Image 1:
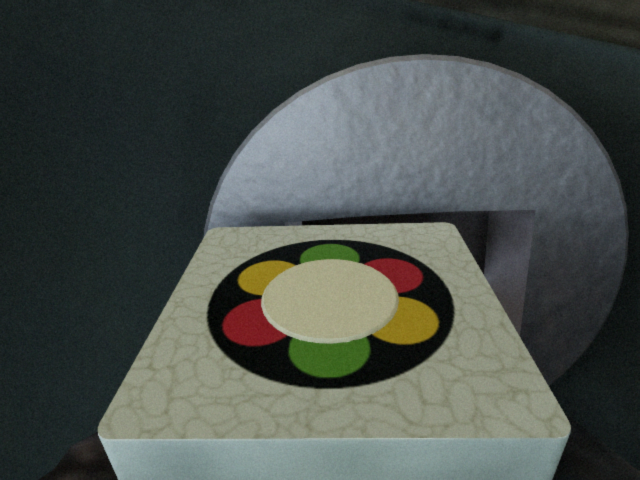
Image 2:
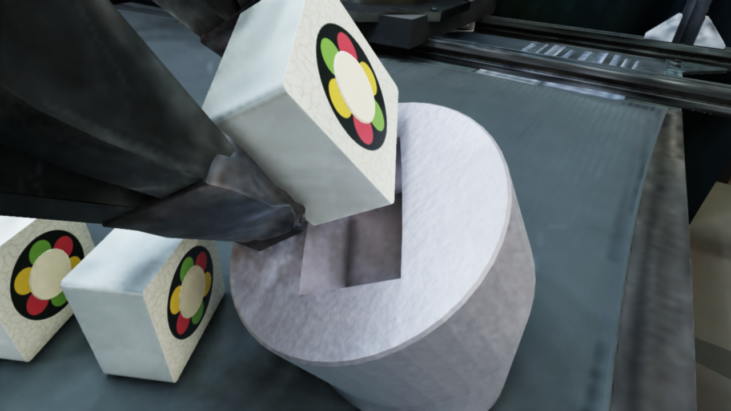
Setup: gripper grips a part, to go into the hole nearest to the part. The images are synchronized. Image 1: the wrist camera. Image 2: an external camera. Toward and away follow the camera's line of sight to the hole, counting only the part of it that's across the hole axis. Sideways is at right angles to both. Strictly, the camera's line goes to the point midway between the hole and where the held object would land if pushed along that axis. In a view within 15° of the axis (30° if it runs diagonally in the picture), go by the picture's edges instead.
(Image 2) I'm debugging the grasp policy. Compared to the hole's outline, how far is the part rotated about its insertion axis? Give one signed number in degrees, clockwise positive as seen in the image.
3°

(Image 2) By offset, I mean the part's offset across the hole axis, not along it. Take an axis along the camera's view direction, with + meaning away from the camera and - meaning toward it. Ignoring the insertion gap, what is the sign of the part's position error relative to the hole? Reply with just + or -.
+

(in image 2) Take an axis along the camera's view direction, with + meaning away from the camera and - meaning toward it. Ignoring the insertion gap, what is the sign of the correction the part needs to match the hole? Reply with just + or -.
-

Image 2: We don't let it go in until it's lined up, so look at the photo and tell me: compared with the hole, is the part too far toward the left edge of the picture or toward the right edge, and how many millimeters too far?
Toward the right edge, 9.4 mm

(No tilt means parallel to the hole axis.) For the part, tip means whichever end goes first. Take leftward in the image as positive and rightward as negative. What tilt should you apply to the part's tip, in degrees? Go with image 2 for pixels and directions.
6°
